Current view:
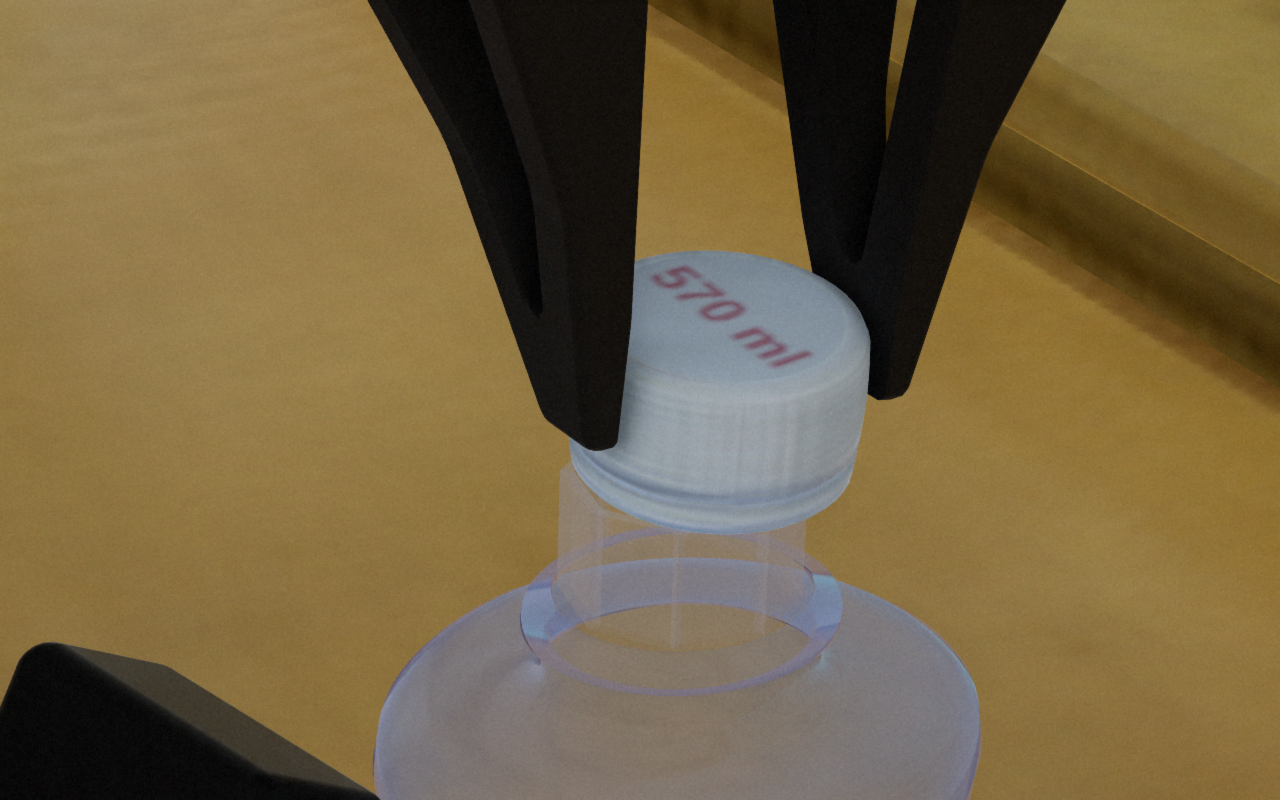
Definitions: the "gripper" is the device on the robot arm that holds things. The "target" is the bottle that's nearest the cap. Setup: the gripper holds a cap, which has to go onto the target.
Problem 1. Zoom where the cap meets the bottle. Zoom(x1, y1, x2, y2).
zoom(480, 210, 1010, 740)
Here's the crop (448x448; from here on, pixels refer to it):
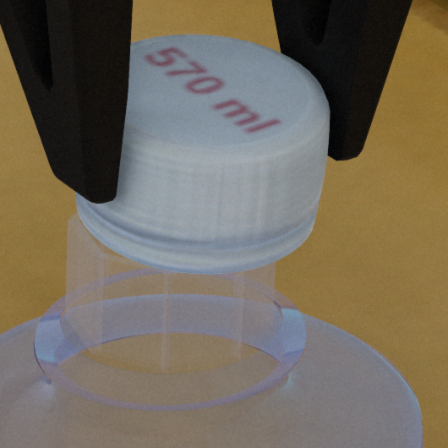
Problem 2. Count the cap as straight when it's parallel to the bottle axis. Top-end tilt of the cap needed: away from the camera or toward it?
The top end needs tilting 5.1° away from the camera.
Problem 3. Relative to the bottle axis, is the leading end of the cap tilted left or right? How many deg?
2.4° left
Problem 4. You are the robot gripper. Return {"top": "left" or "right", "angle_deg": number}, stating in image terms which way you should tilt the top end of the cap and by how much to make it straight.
{"top": "left", "angle_deg": 2.4}
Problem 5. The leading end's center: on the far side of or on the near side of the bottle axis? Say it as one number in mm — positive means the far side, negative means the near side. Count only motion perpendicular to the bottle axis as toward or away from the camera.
0.5
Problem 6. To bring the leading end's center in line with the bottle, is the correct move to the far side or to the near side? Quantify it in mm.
0.5 mm to the near side
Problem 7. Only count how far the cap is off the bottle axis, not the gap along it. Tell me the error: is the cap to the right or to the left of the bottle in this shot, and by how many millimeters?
To the right, 3.0 millimeters
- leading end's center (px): [195, 210]
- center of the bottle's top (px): [172, 224]
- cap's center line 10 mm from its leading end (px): [200, 146]
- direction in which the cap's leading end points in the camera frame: [-0.06, 0.85, 0.52]
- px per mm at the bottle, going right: 7.5
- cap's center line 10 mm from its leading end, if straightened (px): [197, 142]
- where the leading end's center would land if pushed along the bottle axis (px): [195, 223]
